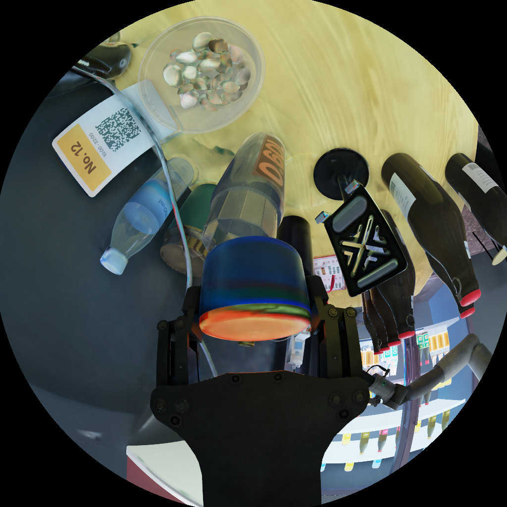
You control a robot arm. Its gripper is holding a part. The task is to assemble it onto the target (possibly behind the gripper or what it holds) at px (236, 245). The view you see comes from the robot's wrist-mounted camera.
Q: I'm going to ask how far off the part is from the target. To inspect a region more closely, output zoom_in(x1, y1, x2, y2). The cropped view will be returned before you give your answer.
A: zoom_in(140, 170, 330, 360)
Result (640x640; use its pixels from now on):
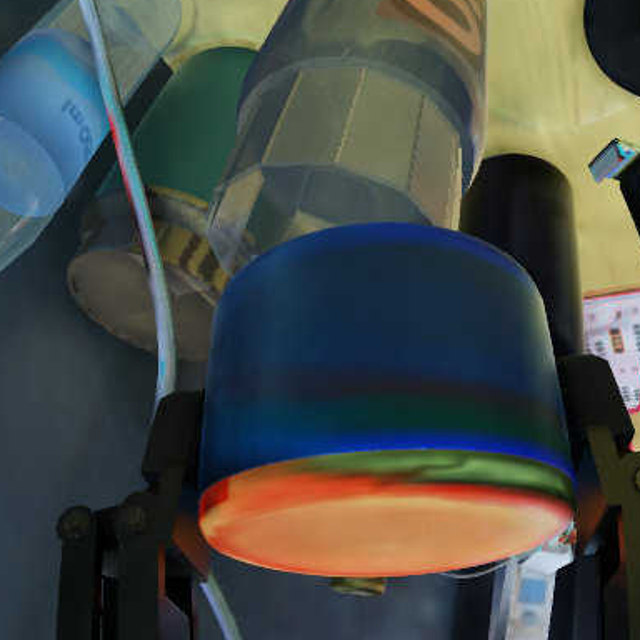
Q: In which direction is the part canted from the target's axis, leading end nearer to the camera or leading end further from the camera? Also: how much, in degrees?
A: further, 3°
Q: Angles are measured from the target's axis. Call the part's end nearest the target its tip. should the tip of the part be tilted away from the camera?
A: no
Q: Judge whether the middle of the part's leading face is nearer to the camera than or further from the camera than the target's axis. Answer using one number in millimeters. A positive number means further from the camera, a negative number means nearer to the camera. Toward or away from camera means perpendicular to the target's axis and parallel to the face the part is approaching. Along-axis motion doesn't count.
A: -5.8
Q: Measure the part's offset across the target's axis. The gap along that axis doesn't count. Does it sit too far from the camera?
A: No.
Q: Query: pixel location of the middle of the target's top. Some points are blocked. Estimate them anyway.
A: (326, 254)
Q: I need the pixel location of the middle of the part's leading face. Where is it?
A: (379, 335)
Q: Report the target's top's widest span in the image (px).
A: 255 px
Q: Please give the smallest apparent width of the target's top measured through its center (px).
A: 158 px
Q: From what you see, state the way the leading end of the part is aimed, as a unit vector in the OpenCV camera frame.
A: [-0.04, -0.79, 0.62]
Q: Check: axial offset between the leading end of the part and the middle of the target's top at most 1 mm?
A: no
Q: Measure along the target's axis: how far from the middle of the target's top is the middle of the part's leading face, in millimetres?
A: 20.6 mm
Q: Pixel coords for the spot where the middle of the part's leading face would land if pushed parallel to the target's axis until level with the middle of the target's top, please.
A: (393, 252)
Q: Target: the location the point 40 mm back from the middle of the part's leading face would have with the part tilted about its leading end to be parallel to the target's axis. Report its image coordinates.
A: (342, 540)
